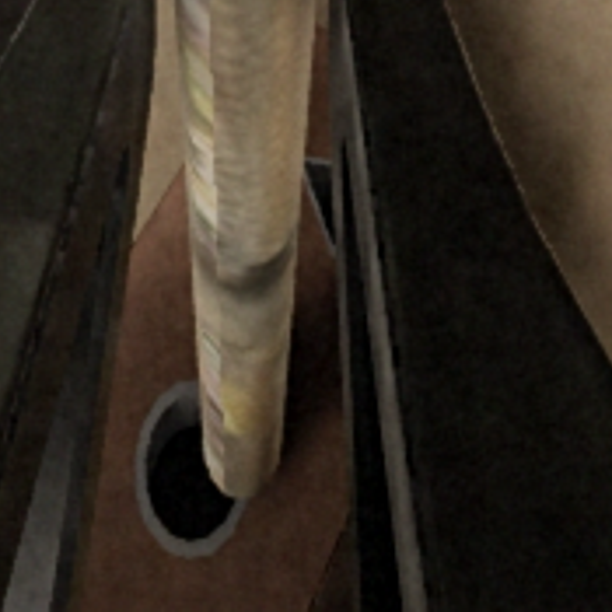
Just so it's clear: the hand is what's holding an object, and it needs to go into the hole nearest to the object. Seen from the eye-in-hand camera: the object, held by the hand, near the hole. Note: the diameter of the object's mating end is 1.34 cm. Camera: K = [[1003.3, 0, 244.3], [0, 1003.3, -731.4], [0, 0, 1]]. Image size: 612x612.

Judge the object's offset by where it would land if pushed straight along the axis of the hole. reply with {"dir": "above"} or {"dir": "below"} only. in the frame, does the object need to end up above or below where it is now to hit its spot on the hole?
{"dir": "below"}
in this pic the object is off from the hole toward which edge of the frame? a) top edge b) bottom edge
a
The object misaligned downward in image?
No
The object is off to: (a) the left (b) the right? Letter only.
b
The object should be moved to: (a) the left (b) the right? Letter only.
a
